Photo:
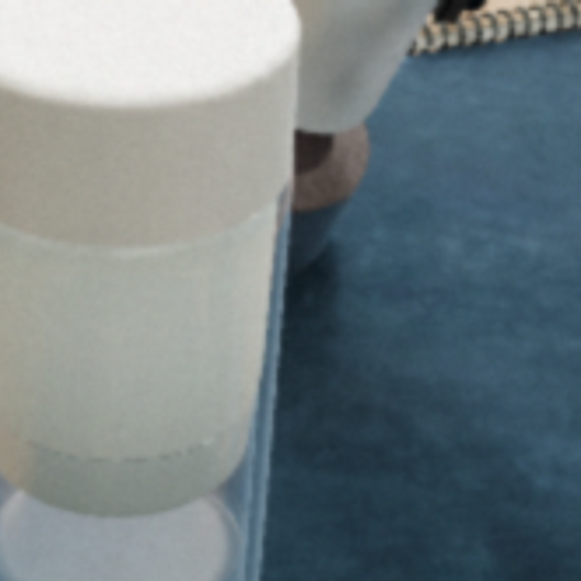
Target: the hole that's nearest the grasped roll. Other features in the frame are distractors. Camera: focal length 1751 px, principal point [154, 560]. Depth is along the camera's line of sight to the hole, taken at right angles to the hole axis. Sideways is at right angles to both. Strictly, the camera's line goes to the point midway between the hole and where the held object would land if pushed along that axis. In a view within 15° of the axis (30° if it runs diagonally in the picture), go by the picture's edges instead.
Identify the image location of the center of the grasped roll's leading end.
[315, 78]
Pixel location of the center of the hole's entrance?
[269, 123]
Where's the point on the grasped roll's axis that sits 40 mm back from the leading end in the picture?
[352, 8]
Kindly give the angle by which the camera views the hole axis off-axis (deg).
45 deg
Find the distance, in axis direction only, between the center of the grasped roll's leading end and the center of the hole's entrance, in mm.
29.7 mm
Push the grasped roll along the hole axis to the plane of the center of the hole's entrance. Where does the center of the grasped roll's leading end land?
[286, 132]
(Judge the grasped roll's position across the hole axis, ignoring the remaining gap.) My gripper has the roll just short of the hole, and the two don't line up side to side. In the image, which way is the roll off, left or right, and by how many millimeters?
Right, 7.1 mm
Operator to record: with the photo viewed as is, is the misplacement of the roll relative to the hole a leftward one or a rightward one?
Rightward
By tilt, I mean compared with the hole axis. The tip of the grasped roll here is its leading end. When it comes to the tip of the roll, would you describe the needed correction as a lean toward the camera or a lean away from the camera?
Toward
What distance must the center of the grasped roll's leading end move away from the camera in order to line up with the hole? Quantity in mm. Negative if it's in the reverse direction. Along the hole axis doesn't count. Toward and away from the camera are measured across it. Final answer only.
0.2
